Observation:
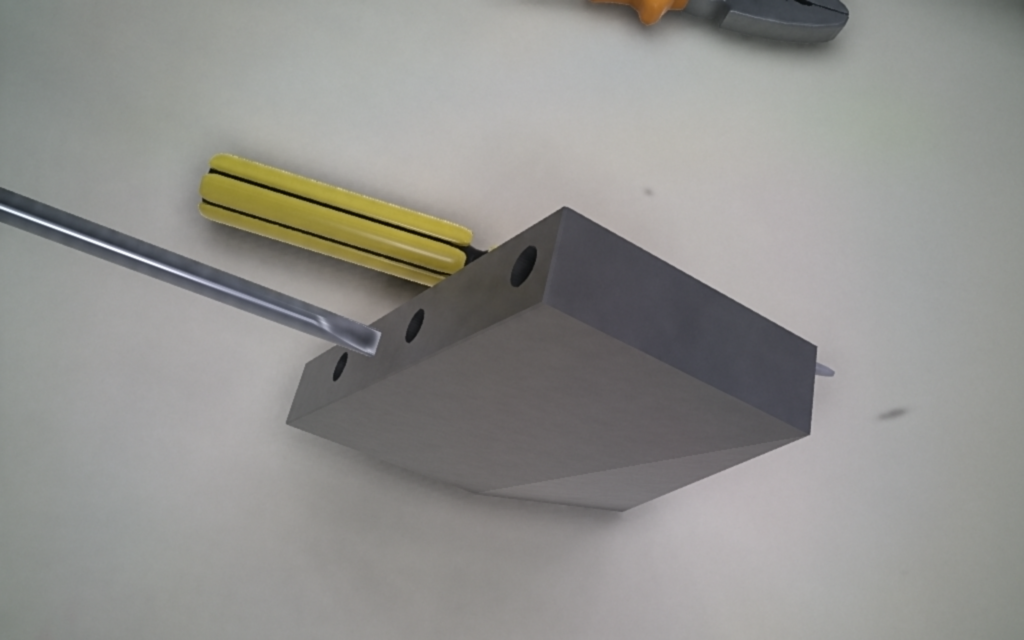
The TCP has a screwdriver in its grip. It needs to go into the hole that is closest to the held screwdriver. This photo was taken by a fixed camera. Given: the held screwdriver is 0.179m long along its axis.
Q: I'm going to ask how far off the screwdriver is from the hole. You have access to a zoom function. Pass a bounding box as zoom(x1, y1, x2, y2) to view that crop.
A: zoom(140, 240, 440, 540)
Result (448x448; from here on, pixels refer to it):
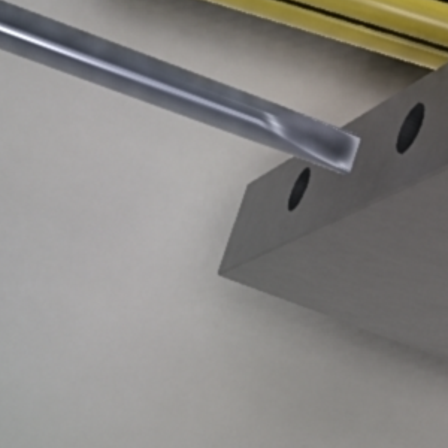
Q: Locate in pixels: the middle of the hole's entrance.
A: (410, 128)
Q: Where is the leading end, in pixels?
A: (354, 155)
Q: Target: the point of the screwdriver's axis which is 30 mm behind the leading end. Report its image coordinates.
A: (98, 60)
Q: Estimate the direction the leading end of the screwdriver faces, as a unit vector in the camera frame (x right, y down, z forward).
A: [0.88, 0.35, 0.32]
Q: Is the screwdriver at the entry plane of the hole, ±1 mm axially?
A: No
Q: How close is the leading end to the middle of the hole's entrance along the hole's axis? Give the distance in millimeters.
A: 4.9 mm
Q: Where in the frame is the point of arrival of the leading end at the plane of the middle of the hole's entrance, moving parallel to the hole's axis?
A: (390, 171)
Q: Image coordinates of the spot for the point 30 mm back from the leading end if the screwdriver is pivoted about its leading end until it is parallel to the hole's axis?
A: (105, 49)
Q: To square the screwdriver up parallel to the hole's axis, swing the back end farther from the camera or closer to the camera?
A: Closer
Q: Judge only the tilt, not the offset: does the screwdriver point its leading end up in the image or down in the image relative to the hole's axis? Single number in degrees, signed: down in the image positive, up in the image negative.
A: -3.0
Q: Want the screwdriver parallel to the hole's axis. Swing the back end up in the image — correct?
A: Yes
